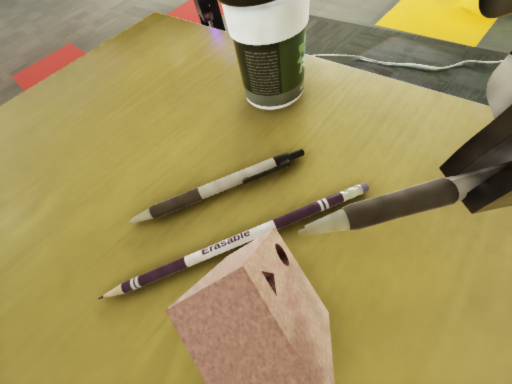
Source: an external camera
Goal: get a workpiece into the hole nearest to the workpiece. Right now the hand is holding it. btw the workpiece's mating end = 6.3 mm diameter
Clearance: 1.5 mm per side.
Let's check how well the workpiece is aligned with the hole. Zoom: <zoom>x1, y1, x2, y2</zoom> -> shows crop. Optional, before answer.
<zoom>260, 160, 390, 290</zoom>
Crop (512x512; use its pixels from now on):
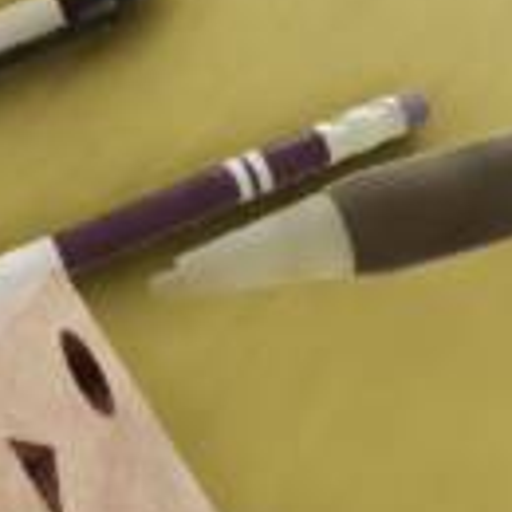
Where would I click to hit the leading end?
(150, 285)
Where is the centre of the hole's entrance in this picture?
(87, 372)
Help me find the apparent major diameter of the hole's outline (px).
101 px
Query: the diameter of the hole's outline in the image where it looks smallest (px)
28 px
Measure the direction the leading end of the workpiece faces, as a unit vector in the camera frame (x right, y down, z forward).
[-0.95, 0.29, 0.10]
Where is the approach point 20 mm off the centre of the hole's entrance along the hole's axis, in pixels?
(271, 270)
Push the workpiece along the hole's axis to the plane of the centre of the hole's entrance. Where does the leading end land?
(76, 327)
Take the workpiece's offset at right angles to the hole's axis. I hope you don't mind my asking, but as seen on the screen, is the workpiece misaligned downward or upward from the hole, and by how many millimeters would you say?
Upward, 4.2 mm
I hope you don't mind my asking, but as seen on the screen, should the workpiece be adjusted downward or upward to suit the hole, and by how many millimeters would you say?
Downward, 4.2 mm
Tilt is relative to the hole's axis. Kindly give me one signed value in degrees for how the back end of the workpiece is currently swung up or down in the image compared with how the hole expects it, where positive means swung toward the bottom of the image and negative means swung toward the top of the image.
+13.2°
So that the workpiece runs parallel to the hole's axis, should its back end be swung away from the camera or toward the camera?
toward
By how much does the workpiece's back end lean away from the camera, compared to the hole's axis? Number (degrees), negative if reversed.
13.0
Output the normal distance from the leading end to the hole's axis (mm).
6.0 mm
